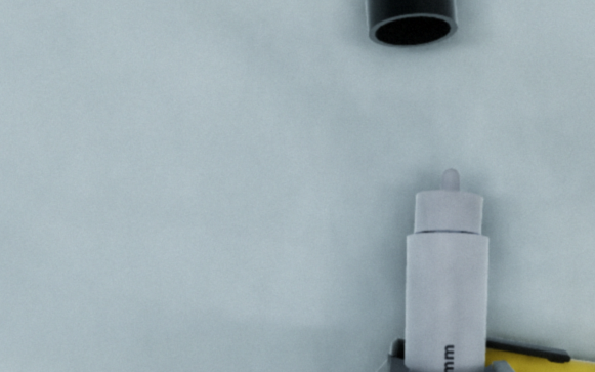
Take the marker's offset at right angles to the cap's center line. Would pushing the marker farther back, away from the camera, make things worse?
Yes
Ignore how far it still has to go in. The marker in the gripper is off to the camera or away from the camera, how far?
Away from the camera, 1.6 mm.
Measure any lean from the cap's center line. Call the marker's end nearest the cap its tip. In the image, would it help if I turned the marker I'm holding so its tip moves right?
No
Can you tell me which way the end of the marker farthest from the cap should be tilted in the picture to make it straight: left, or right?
Right
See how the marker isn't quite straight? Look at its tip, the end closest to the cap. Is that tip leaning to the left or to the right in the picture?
Right
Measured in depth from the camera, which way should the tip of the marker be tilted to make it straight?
Toward the camera
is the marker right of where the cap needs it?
yes
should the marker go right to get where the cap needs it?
no
